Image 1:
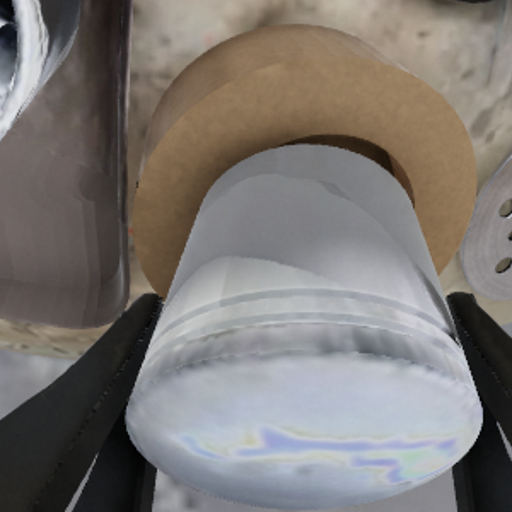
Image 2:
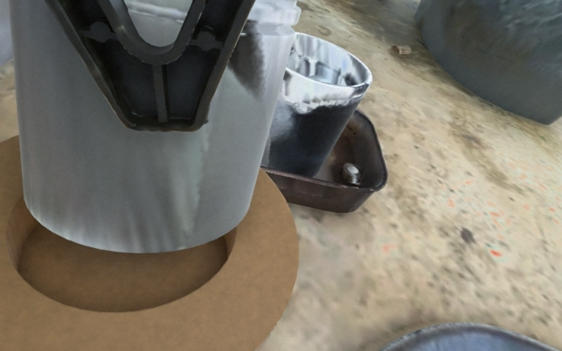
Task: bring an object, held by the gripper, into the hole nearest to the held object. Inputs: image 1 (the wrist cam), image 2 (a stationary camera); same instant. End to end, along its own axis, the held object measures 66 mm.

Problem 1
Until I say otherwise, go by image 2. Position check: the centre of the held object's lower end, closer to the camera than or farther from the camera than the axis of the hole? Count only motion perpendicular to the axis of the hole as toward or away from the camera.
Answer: farther
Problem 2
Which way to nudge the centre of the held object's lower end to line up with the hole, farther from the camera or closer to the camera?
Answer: closer
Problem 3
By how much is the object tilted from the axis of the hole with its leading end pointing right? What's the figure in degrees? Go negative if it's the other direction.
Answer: -0.6
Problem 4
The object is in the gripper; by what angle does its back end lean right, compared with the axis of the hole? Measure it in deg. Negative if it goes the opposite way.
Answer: +0.6
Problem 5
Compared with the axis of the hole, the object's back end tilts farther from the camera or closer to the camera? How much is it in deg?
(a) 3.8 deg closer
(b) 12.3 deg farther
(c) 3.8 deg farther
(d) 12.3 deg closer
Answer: b
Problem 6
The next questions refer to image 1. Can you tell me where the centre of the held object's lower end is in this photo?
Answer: (306, 243)
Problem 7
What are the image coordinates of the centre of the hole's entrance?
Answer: (318, 231)
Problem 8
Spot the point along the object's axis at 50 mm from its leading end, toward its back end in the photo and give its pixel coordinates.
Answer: (309, 403)
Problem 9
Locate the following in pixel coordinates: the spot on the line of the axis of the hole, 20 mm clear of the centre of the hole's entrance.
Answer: (337, 276)
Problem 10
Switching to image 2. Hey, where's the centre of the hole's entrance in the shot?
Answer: (134, 216)
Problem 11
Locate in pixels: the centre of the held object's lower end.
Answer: (148, 185)
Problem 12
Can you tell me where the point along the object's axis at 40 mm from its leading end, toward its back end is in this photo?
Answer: (158, 43)
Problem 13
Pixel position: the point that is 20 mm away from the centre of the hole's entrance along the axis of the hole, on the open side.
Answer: (135, 166)
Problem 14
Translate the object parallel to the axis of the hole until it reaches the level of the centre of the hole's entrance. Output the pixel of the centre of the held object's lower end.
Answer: (147, 204)
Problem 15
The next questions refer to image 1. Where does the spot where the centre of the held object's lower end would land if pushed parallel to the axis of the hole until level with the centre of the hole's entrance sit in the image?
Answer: (299, 225)
